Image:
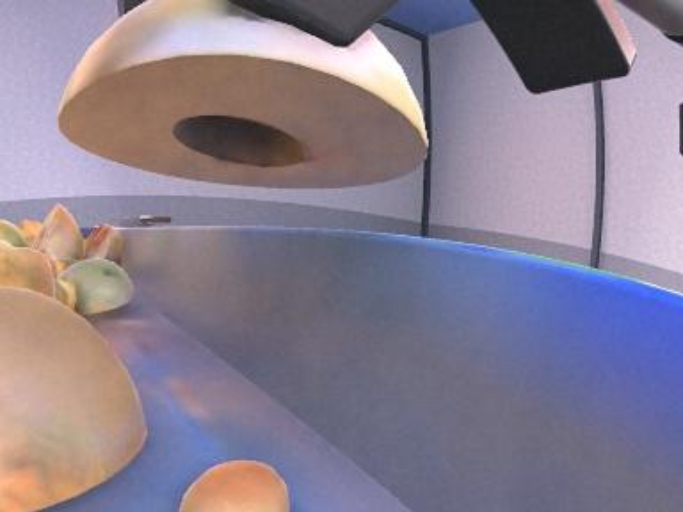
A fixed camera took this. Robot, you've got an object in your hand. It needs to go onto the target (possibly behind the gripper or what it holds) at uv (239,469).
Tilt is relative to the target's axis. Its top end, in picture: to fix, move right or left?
left
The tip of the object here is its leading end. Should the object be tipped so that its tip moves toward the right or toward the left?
Its tip should move toward the right.
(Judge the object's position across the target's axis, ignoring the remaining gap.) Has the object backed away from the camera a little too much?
Yes
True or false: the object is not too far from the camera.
False
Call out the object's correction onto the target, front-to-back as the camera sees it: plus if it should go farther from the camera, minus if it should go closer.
-5 mm
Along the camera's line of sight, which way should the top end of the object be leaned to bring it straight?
Toward the camera
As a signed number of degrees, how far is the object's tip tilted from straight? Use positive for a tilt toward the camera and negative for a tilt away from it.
+9°
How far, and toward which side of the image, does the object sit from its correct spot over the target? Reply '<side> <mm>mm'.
left 2mm
